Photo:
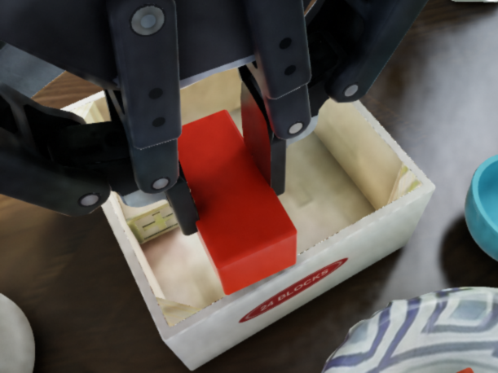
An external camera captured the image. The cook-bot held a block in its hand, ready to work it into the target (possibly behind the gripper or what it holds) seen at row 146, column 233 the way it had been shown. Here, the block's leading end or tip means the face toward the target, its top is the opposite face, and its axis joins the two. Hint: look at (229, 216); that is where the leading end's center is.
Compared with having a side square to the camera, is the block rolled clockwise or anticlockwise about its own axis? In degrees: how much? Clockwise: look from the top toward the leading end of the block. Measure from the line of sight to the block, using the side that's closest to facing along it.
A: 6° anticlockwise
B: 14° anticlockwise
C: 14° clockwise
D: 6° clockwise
B
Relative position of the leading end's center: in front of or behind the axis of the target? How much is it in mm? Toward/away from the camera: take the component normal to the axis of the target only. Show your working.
Leading end at (229, 216), target at (233, 146)
Gap along the axis ≈ 14.2 mm
Pushed straight in, it lands at (233, 231)
Its miss has a component of 83.6 px toward the viewer
Scale that way ≈ 1.94 px/mm
Offset = 83.6 / 1.94 = 43.1 mm
=> 43.1 mm in front
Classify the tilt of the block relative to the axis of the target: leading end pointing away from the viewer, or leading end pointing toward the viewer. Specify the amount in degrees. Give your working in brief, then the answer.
Leading end at (229, 216)
20 mm back along its center line: (224, 191)
If it were straight, that would be at (224, 192)
The difference has a component of 0.8 px away from the viewer
At about 2.37 px/mm, that's 0.8 / 2.37 = 0.3 mm
Its top leans asin(0.3 / 20) = 1° that way, so its leading end points toward the viewer
=> 1° toward
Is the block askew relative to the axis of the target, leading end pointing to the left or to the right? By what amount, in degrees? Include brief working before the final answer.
Leading end at (229, 216)
20 mm back along its center line: (224, 191)
If it were straight, that would be at (224, 192)
The difference has a component of 0.6 px to the right
At about 2.74 px/mm, that's 0.6 / 2.74 = 0.2 mm
Its top leans asin(0.2 / 20) = 1° that way, so its leading end points to the left
=> 1° left
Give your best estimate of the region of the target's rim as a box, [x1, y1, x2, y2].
[67, 19, 422, 328]
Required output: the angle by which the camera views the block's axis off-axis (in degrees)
28
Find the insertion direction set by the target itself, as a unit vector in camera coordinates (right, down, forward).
[0.05, 0.51, 0.86]
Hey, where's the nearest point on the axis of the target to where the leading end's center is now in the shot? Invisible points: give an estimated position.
(230, 128)
